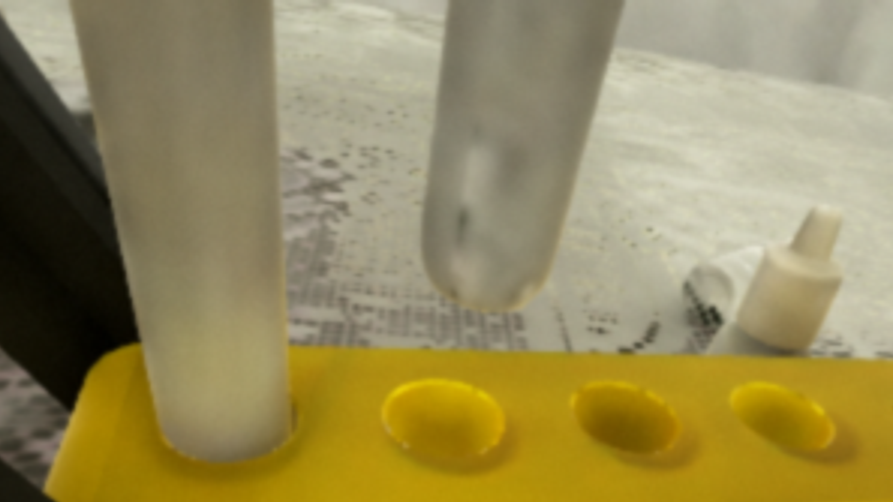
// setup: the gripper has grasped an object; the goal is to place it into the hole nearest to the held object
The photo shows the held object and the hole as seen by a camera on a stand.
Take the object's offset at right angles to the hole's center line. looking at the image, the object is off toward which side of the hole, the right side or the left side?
the right side
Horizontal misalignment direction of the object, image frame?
right
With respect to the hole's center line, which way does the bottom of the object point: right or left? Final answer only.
Left
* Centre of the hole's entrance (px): (444, 416)
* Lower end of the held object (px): (479, 291)
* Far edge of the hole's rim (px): (450, 382)
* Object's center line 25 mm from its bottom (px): (523, 66)
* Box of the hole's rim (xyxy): [385, 381, 501, 454]
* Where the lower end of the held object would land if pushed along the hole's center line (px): (460, 417)
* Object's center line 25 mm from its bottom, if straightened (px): (515, 65)
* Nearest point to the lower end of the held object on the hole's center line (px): (462, 288)
